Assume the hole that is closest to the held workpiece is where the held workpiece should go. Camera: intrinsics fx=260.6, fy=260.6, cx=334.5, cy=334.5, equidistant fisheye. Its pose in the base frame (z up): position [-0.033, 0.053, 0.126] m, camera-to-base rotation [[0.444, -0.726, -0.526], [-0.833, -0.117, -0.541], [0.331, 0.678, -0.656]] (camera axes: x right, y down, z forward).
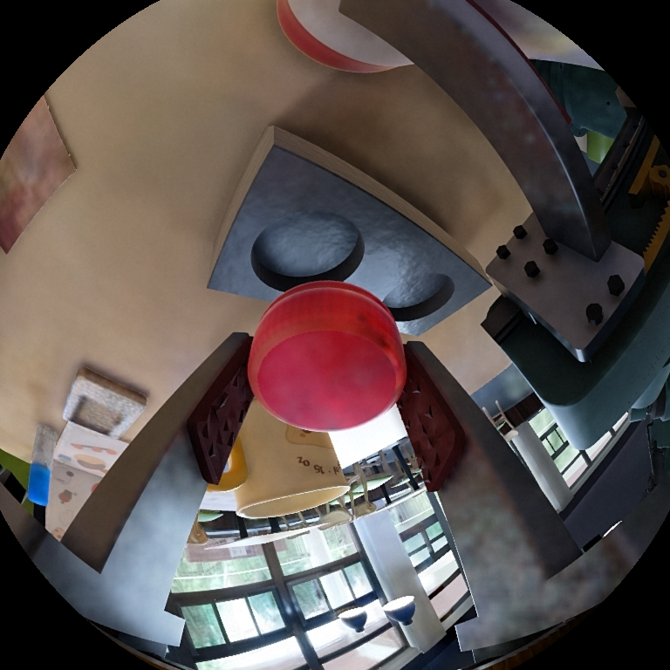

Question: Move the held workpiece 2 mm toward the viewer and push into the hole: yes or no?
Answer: No. That move goes the wrong way. Tilt the held workpiece's back end 7° to the right and 28° away from the viewer, pivoting on its leading end. Move the held workpiece 2 mm away from the viewer. Then guide it straight in.

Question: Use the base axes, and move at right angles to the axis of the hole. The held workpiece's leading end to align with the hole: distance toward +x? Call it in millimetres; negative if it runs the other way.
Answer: -2

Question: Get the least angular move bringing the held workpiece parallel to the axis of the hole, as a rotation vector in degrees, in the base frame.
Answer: [22, -18, 7]

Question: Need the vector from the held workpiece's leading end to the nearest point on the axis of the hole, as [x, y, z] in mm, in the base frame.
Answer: [-2.1, -0.6, -0.7]
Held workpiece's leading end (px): (327, 346)
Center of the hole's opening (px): (308, 258)
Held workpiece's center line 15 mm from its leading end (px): (326, 382)
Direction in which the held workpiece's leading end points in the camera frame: [-0.01, -0.56, 0.83]
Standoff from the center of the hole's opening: 39 mm
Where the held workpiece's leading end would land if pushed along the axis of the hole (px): (310, 253)
